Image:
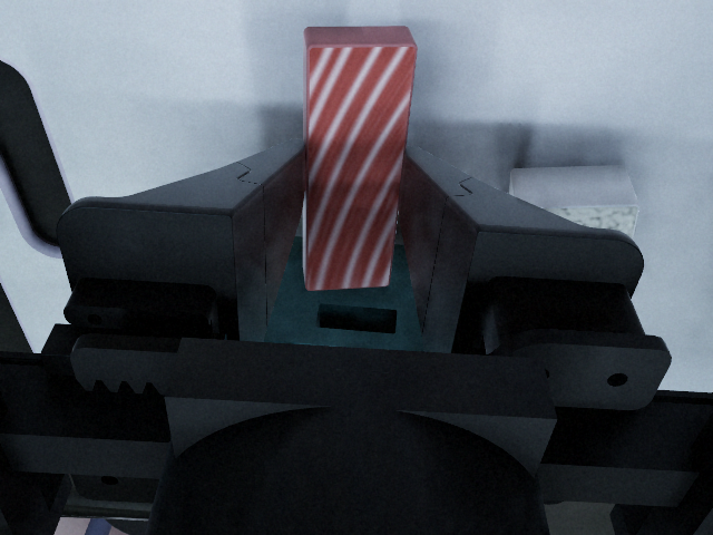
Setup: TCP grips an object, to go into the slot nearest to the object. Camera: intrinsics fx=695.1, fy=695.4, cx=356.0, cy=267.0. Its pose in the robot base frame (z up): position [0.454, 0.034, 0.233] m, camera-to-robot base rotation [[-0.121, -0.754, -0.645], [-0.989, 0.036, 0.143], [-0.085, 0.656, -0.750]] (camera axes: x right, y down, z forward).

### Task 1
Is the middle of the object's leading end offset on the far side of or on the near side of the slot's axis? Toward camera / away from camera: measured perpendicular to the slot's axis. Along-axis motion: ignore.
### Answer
near side

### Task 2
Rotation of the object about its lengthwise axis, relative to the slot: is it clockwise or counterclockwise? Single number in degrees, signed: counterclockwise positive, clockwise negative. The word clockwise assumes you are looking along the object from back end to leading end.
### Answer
+13

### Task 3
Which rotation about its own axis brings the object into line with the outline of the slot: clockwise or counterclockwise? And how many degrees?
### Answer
clockwise, 13°

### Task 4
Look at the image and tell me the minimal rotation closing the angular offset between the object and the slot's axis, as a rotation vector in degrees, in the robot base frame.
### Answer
[0, 1, 1]

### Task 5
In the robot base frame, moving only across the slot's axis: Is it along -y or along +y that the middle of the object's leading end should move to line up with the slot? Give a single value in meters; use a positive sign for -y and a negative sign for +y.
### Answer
+0.0035

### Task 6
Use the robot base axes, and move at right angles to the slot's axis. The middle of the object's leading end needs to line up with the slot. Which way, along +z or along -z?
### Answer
-z

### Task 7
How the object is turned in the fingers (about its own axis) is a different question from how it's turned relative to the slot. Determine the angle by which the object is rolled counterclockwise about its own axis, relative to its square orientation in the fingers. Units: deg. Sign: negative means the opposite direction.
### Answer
+9

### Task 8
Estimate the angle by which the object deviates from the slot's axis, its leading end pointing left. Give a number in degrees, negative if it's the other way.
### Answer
+1

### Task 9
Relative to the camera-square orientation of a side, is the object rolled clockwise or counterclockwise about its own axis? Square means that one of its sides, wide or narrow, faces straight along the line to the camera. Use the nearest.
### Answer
counterclockwise

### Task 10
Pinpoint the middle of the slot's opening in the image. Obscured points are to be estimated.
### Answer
[356, 318]

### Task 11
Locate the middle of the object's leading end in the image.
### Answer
[345, 277]

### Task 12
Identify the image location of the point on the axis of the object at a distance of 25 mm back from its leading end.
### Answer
[349, 211]

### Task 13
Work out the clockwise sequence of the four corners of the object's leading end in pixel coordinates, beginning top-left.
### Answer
[302, 268], [384, 264], [390, 287], [305, 292]

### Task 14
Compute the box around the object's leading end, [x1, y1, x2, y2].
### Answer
[302, 264, 390, 292]

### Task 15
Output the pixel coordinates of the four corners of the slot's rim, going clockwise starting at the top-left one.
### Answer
[319, 303], [397, 309], [395, 333], [315, 327]

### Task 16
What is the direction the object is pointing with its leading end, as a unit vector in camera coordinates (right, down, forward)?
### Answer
[-0.05, 0.74, 0.67]

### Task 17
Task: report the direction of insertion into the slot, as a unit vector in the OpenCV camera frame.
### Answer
[-0.03, 0.75, 0.66]

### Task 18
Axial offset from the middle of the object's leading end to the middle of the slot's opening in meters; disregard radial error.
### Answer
0.0225 m

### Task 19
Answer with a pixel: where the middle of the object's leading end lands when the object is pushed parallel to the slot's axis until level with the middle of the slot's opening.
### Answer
[344, 330]
